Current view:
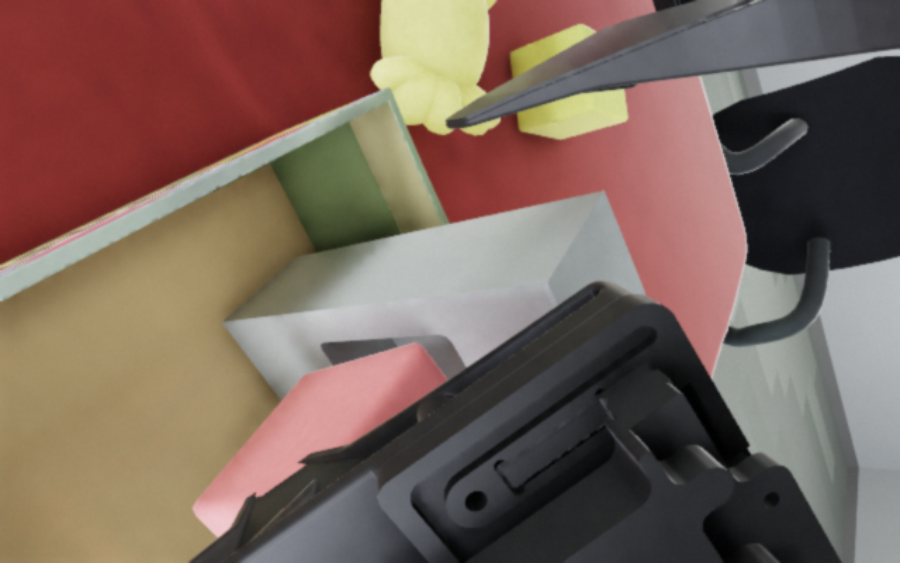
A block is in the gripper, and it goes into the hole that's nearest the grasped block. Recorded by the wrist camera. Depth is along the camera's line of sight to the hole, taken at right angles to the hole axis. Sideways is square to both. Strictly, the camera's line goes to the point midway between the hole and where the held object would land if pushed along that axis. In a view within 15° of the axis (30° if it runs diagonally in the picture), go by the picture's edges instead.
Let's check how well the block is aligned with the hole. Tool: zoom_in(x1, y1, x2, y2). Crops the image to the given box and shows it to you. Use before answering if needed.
zoom_in(310, 183, 690, 563)
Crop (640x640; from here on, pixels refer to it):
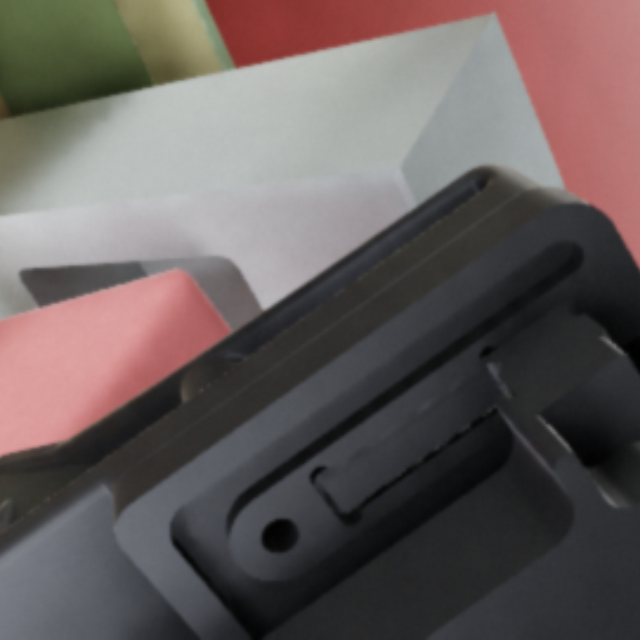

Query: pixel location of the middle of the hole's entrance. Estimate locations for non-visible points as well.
(186, 378)

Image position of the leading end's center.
(169, 402)

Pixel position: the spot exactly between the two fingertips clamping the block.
(39, 588)

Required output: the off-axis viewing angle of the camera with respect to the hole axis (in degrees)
60 degrees

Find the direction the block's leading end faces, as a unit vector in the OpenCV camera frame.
[0.42, -0.57, 0.70]

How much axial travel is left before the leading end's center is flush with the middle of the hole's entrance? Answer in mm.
7 mm

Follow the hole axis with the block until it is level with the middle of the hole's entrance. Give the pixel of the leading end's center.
(187, 376)

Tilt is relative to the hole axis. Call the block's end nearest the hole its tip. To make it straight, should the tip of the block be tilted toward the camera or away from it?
The tip should be tilted 3° toward the camera.

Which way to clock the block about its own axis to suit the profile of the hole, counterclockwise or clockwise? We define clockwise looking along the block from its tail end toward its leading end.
Clockwise

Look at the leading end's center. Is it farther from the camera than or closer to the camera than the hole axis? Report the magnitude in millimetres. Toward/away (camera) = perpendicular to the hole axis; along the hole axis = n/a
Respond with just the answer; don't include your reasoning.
Closer, 1 mm

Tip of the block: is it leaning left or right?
Left.

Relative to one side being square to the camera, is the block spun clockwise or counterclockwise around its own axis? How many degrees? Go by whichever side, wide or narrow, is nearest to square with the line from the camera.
Clockwise, 31 degrees
